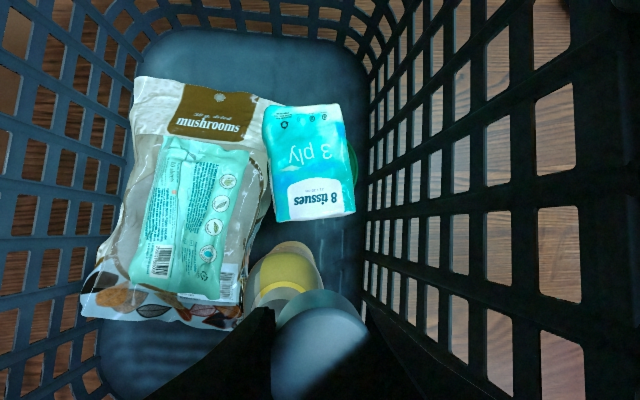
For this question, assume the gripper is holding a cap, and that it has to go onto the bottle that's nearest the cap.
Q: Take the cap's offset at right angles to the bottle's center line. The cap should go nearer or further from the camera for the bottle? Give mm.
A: Further, 6 mm.

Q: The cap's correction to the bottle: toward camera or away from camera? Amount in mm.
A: Away from camera, 6 mm.

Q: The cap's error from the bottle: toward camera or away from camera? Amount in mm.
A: Toward camera, 6 mm.

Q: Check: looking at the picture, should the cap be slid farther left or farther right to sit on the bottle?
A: Farther left

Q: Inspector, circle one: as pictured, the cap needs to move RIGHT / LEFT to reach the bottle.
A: Left
